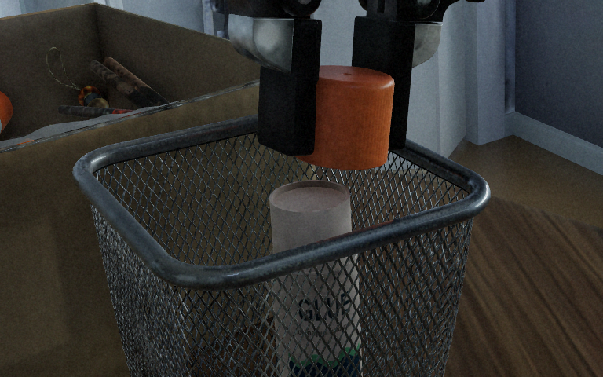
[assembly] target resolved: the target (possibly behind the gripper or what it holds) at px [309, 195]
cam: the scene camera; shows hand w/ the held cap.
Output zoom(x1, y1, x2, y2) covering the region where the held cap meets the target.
zoom(220, 10, 470, 260)
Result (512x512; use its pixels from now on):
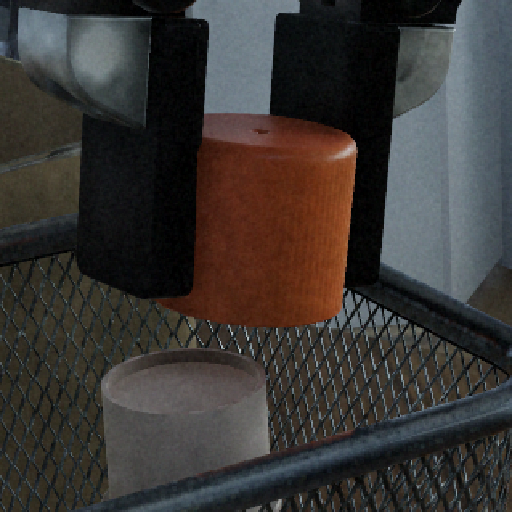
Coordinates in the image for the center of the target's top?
[183, 379]
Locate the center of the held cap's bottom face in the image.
[245, 299]
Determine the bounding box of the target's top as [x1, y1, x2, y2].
[101, 347, 266, 414]
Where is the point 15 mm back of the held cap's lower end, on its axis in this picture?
[254, 196]
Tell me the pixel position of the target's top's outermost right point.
[266, 374]
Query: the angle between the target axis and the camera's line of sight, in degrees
66
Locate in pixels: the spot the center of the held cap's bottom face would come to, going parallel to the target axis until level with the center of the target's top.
[248, 370]
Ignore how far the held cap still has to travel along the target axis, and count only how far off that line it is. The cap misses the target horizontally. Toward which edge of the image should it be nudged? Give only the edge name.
left
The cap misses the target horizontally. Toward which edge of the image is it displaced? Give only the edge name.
right
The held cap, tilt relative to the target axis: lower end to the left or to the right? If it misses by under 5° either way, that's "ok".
left
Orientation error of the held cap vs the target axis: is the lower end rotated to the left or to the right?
left
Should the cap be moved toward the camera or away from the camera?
toward the camera
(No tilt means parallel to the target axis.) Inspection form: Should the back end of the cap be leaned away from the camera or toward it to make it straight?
The back end should be leaned 5° toward the camera.
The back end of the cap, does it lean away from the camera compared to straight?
Yes
